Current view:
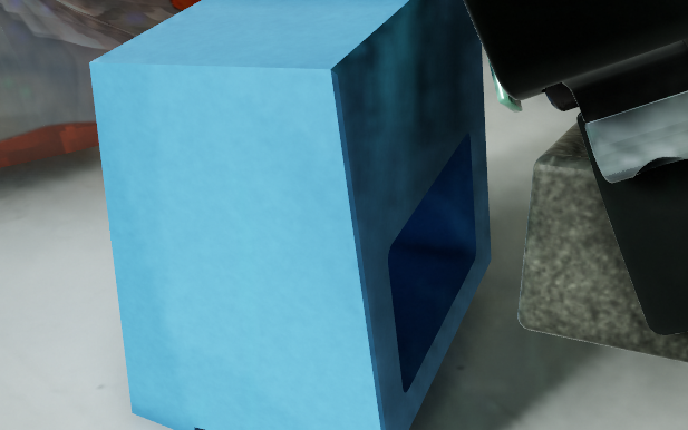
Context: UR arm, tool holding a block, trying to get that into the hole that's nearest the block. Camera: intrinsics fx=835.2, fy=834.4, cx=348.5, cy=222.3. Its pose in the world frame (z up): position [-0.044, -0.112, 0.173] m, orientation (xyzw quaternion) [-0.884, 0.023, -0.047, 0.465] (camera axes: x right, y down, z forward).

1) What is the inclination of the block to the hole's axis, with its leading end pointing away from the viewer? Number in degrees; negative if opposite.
-1
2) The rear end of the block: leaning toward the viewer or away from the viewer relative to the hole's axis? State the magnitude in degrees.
Away, 1°
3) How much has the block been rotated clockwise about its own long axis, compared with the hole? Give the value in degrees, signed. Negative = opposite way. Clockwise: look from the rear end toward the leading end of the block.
+14
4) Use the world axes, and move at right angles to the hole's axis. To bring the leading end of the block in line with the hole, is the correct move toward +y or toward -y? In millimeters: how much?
-y, 5.4 mm
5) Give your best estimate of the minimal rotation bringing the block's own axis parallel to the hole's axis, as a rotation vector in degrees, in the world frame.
[-2, -3, 1]
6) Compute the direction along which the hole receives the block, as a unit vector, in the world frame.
[-0.87, 0.46, -0.20]
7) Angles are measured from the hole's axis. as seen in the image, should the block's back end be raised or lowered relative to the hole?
it should be raised.
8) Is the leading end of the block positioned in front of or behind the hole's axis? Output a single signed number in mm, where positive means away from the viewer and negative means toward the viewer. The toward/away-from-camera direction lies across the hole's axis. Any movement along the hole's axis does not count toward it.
-1.4
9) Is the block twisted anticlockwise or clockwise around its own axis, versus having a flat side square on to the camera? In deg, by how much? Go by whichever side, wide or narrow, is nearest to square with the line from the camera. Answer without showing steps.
Anticlockwise, 17°
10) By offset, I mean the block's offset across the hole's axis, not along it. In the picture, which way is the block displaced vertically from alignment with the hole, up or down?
Up
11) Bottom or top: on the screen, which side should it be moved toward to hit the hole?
bottom
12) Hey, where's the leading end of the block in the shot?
(552, 208)
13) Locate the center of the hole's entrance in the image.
(439, 254)
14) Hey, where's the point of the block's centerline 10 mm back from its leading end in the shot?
(604, 216)
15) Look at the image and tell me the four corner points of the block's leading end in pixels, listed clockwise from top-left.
(531, 157), (583, 109), (566, 245), (513, 329)
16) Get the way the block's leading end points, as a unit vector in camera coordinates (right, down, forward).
[-0.91, -0.16, 0.39]
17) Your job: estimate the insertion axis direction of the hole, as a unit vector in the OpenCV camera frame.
[-0.91, -0.10, 0.40]
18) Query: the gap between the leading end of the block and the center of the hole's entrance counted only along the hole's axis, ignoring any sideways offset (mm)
22.2 mm
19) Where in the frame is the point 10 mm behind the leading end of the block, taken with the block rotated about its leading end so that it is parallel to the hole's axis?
(605, 213)
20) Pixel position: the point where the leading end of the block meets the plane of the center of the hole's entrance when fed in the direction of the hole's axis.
(443, 198)
